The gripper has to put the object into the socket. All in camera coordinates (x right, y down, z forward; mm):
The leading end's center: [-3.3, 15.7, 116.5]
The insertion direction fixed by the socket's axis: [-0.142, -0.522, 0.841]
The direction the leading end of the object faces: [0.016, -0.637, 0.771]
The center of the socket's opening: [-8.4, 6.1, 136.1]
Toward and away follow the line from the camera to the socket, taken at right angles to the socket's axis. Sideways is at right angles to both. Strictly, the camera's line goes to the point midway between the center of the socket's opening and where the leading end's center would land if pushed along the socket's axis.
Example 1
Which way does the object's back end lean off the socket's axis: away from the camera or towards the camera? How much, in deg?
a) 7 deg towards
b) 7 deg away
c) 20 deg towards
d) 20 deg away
b
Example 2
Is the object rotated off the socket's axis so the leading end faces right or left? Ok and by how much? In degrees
10 deg right
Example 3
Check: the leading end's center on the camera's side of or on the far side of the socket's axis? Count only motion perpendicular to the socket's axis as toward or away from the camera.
Camera's side
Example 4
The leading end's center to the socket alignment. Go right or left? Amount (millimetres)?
2.2 mm left
